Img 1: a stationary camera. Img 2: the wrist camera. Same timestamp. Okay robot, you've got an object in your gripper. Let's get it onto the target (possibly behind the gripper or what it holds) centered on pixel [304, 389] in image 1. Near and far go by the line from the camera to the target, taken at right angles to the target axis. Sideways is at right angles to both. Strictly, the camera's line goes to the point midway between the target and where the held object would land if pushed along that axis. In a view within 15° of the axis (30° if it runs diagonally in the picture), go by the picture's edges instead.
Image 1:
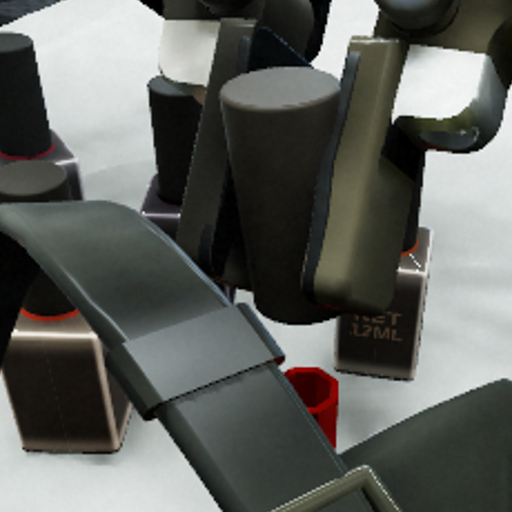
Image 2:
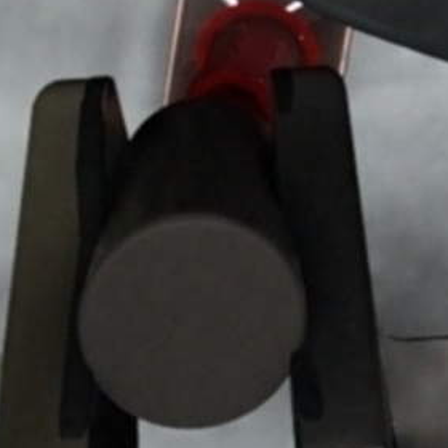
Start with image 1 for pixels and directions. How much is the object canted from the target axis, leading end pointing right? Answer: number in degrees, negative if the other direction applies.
7
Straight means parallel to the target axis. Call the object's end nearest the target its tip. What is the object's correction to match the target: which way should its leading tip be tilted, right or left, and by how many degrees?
Left, 7 degrees
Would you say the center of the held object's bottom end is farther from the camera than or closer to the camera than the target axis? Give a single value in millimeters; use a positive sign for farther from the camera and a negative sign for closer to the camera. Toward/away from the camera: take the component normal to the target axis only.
0
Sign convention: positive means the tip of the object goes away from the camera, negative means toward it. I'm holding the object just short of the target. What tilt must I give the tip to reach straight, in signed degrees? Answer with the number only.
3
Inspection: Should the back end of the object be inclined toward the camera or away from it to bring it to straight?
The back end should be inclined 3° toward the camera.
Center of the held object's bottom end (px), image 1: [306, 296]
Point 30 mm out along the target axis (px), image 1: [307, 248]
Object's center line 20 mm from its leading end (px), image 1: [292, 184]
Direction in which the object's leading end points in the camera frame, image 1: [0.03, 0.81, 0.59]
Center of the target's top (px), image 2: [228, 120]
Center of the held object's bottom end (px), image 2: [203, 175]
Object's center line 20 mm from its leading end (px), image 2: [198, 248]
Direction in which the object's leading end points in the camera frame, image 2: [-0.10, -0.12, 0.99]
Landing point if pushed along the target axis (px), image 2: [228, 120]
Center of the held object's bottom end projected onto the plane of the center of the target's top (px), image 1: [304, 389]
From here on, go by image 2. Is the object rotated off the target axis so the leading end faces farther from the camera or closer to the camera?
Farther
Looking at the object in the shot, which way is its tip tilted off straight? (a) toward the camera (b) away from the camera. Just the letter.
b
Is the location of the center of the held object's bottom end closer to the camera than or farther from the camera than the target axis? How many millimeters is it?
0 mm
